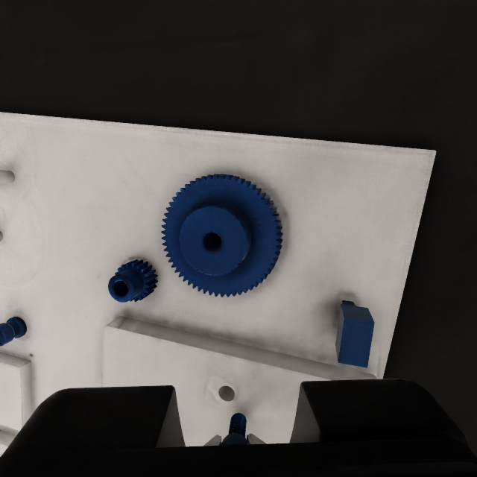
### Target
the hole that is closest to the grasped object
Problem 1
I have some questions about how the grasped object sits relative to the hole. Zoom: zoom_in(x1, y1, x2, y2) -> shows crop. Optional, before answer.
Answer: zoom_in(180, 350, 280, 450)
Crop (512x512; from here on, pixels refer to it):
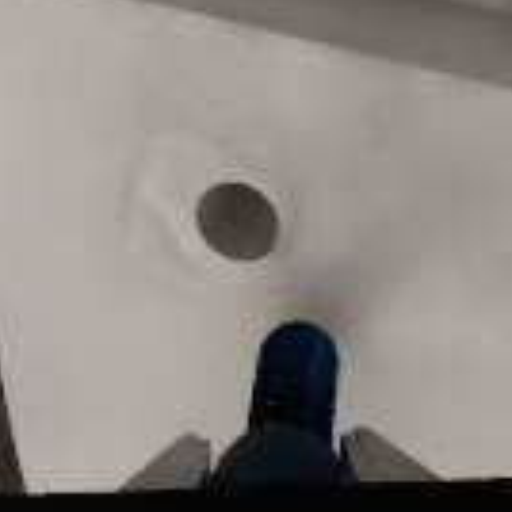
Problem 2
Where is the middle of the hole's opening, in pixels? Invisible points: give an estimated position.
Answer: (237, 222)
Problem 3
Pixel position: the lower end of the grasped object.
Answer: (298, 358)
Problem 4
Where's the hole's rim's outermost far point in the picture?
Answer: (225, 257)
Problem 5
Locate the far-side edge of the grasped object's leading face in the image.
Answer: (286, 396)
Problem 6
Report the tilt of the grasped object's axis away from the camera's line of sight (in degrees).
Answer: 31°
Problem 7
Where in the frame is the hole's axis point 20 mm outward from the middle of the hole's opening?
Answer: (179, 365)
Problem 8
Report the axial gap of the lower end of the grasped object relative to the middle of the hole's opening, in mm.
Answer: 5 mm
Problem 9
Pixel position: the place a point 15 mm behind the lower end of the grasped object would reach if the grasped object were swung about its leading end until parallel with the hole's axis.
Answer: (261, 478)
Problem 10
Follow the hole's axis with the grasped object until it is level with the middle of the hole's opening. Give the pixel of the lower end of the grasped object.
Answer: (309, 325)
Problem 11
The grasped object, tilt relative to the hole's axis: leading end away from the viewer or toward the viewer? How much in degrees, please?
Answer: Away, 12°
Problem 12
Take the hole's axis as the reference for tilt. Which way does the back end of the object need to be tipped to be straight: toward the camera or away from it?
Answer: The back end needs to be tipped away from the camera.
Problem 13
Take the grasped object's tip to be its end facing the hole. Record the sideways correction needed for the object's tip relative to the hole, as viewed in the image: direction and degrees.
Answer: Right, 5°
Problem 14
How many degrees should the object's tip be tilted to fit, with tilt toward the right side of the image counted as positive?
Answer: 5°
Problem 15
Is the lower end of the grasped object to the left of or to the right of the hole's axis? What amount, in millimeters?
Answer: Right, 10 mm
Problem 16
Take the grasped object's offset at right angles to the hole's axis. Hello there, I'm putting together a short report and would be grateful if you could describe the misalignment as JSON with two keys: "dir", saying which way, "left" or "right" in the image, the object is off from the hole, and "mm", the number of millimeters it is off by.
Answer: {"dir": "right", "mm": 10}
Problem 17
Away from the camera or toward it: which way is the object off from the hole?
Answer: away
